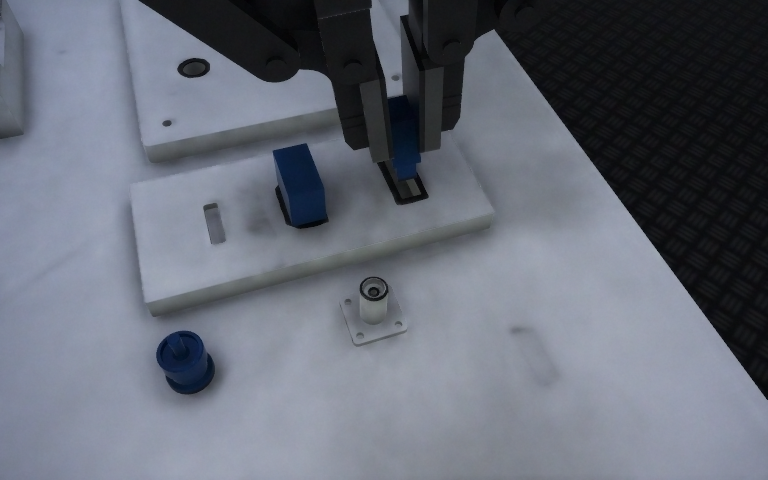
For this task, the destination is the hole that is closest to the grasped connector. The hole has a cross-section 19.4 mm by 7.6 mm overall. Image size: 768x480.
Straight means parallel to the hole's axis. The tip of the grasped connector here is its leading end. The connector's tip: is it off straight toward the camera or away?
Away, by 9°.
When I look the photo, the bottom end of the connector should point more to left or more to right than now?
left
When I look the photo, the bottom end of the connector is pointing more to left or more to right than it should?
right
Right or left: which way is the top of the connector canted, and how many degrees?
Left, 5 degrees
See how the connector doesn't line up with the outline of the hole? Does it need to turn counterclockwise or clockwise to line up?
counterclockwise
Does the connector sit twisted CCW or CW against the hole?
It sits twisted 6° CW.
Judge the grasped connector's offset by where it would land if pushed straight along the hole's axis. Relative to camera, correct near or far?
Near
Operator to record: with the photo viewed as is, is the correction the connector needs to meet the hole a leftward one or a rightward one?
Rightward
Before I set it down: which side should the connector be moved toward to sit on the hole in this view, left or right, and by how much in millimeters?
Right, 1.1 millimeters
